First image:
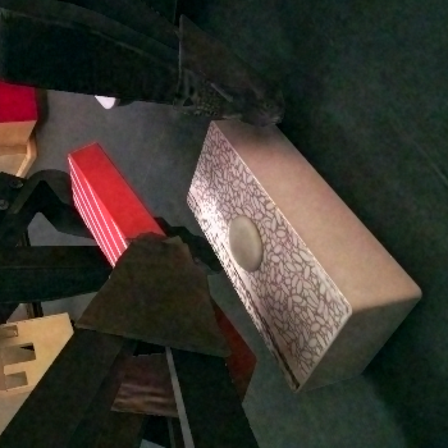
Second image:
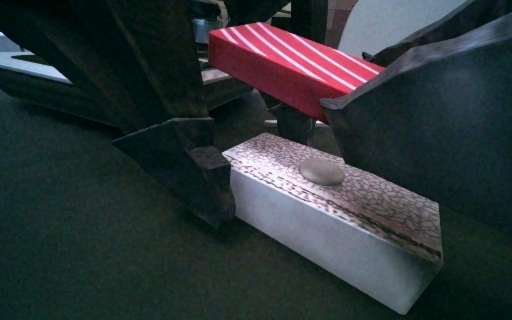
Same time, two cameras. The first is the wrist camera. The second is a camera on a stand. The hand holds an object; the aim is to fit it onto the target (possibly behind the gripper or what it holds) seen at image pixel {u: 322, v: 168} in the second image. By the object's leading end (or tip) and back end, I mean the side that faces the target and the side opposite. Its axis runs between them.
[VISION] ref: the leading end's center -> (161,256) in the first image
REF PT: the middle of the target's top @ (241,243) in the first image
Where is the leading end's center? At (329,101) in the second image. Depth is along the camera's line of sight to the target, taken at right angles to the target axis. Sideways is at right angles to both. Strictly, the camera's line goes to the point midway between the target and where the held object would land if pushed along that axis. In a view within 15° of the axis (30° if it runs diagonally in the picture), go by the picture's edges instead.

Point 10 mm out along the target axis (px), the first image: (209,249)
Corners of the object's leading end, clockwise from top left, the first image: (95,139), (260,358), (243,403), (100,193)
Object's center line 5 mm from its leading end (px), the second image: (336,84)
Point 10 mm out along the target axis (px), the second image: (329,141)
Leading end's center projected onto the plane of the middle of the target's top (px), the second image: (313,168)
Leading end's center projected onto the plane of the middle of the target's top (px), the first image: (234,243)
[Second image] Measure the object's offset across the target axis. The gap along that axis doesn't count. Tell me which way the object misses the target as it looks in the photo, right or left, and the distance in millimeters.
Left, 2.9 millimeters
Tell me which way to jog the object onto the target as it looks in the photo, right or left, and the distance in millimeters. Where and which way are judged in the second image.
Right, 2.9 millimeters
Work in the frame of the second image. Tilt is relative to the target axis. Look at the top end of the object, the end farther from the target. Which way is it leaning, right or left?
Right
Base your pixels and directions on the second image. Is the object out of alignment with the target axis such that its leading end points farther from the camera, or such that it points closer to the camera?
Farther
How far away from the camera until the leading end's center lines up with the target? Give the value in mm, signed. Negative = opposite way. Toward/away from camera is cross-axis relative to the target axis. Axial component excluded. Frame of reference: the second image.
1.9
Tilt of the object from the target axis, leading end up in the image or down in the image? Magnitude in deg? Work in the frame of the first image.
16 degrees up
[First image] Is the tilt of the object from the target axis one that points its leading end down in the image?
No
